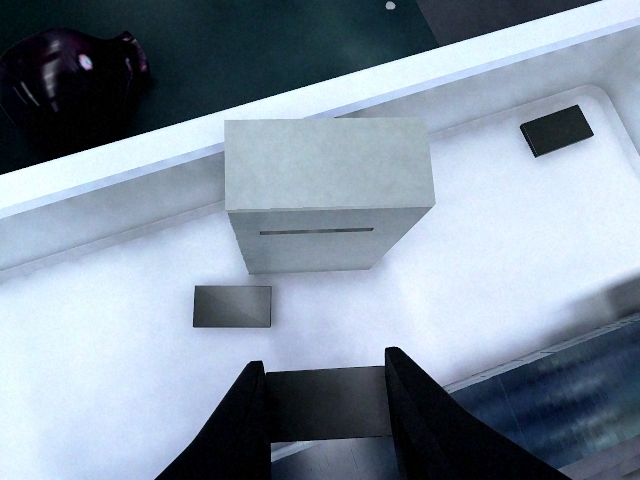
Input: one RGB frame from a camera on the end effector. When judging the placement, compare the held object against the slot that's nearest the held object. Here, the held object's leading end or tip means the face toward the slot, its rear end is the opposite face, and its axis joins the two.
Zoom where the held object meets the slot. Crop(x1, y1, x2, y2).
crop(120, 90, 510, 480)
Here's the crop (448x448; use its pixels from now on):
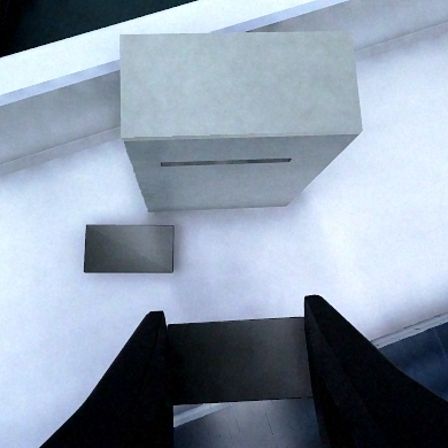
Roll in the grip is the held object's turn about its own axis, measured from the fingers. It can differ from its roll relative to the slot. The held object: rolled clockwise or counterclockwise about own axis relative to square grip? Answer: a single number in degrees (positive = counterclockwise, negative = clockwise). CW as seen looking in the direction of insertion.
1
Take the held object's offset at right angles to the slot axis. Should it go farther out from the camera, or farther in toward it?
Farther out from the camera, 6.2 mm.
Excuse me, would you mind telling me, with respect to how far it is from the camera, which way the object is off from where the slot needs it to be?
Too near the camera
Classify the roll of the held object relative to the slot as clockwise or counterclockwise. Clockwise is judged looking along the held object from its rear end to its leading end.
Counterclockwise
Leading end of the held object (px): (237, 320)
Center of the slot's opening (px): (226, 162)
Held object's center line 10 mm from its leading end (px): (240, 372)
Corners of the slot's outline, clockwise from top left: (160, 162), (292, 158), (289, 162), (161, 166)
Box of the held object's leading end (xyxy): [166, 316, 307, 324]
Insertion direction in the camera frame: [-0.05, -0.97, 0.22]
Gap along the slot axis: 34.2 mm
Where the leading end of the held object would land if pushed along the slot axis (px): (228, 155)
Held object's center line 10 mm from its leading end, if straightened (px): (240, 372)
